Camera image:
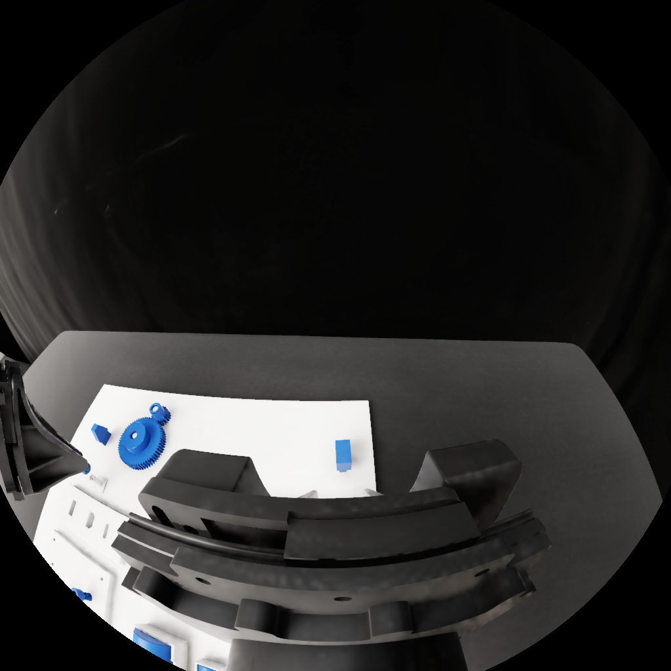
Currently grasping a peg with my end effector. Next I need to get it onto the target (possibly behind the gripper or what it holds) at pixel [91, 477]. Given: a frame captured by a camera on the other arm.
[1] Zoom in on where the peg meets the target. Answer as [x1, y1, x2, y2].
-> [40, 430, 140, 530]
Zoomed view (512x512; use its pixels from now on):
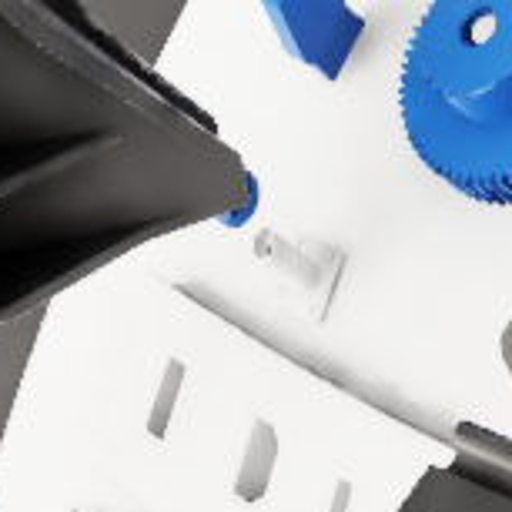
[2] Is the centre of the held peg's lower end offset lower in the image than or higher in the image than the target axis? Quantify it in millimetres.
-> Higher, 5.2 mm
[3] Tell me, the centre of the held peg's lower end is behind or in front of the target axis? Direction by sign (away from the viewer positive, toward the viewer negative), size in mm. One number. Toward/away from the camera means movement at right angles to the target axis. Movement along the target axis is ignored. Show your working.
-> Bottom at [239, 201], target at [262, 244]
Gap along the axis ≈ 5.0 mm
Pushed straight on, it lands at [254, 212]
Its miss has a component of 21.4 px away from the viewer
Scale that way ≈ 2.84 px/mm
Offset = 21.4 / 2.84 = 7.5 mm
So: 7.5
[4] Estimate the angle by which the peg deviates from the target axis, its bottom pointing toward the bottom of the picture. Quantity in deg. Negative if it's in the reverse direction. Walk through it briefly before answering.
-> Bottom at [239, 201]
10 mm back along its center line: [210, 175]
If it were straight, that would be at [208, 177]
The difference has a component of 2.8 px toward the top of the picture
At about 4.33 px/mm, that's 2.8 / 4.33 = 0.6 mm
Its back end leans asin(0.6 / 10) = 3° that way, so its bottom points toward the bottom of the picture
So: 3
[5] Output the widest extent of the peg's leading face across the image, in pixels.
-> 60 px
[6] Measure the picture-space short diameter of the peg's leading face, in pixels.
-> 40 px
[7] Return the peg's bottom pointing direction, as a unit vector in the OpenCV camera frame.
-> [0.00, 0.82, 0.57]
